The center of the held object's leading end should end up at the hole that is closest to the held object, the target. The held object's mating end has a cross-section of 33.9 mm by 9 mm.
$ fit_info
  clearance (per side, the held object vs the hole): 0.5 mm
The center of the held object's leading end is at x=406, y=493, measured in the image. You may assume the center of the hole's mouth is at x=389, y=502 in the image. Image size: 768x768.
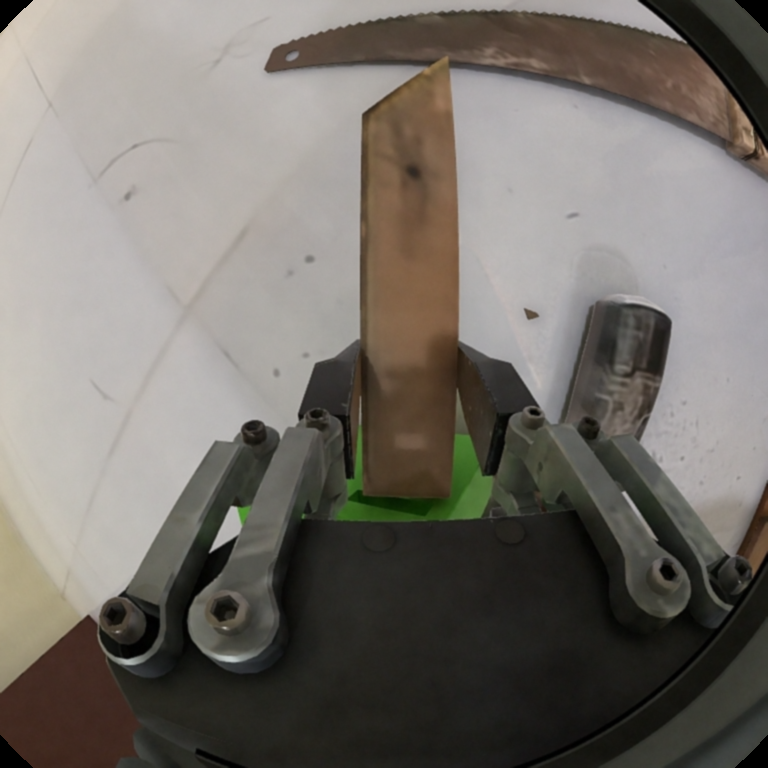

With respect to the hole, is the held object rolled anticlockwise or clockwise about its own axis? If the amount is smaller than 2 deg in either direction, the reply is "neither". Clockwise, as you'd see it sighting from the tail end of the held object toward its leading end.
anticlockwise
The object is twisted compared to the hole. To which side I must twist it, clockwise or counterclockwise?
Clockwise
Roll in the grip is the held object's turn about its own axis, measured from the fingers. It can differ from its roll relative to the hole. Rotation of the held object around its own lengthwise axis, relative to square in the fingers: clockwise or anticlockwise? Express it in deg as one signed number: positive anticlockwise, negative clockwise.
-1.7
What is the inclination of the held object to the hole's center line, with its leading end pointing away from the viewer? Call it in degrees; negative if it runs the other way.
-0.9
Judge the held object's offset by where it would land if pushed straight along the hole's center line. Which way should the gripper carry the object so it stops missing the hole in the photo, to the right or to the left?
It should carry it to the left.
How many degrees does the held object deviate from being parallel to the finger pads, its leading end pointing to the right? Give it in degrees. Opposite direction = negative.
-0.2
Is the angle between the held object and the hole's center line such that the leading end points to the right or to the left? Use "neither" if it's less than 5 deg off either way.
neither
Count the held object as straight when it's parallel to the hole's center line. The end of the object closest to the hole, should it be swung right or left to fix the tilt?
It should be swung right.
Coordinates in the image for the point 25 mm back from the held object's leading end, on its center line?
x=408, y=434
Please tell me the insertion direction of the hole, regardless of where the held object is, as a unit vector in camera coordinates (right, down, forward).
[0.06, 0.98, 0.20]
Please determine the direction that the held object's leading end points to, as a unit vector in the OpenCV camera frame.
[0.00, 0.98, 0.18]
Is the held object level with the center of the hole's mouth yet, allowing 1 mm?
no
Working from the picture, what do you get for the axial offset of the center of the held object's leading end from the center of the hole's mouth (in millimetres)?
4 mm
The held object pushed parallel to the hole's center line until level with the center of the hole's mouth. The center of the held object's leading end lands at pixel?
x=406, y=501
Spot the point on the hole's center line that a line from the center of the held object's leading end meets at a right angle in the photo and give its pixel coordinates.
x=388, y=494
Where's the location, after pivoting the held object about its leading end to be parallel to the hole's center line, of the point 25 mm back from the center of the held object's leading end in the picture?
x=403, y=434
